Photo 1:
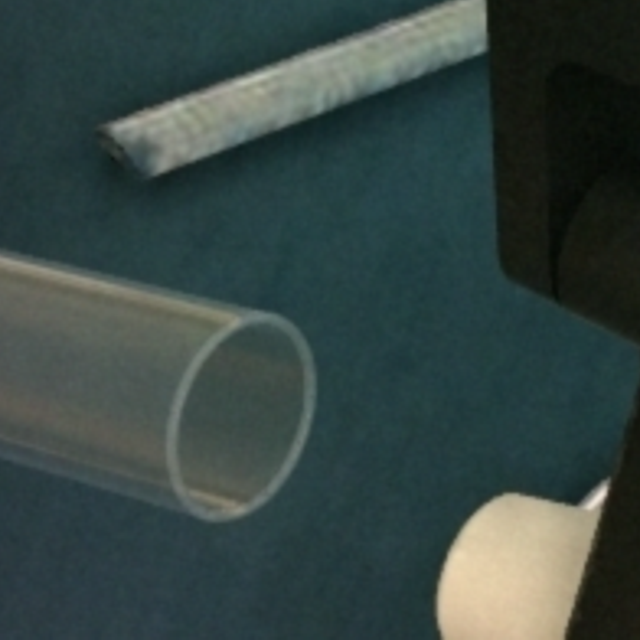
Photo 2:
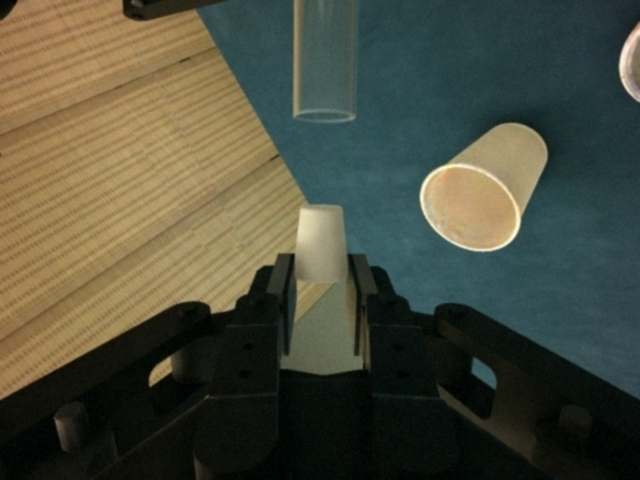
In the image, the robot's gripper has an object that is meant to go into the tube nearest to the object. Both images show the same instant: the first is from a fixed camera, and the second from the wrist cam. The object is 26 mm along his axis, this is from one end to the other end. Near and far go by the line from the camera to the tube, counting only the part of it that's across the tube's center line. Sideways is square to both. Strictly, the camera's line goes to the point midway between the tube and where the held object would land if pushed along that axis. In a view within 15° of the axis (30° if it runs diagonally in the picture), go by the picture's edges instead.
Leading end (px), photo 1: (483, 570)
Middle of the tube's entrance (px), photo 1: (248, 417)
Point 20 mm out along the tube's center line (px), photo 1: (409, 461)
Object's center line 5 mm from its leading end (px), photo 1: (526, 587)
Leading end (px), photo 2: (321, 206)
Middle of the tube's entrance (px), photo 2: (324, 118)
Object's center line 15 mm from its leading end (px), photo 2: (321, 246)
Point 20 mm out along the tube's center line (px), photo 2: (323, 178)
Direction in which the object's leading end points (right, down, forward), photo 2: [0.01, -0.98, -0.19]
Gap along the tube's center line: 29.8 mm
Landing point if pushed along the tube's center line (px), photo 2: (322, 122)
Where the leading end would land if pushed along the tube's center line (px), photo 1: (238, 498)
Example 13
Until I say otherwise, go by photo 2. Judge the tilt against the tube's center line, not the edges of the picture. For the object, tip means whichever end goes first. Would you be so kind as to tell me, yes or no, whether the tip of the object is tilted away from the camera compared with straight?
No
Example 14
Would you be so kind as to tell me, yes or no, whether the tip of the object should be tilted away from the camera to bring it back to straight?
Yes
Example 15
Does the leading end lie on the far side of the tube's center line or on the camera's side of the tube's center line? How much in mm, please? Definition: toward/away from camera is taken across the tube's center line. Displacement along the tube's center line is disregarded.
8.2 mm to the far side
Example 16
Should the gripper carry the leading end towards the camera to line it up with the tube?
Yes
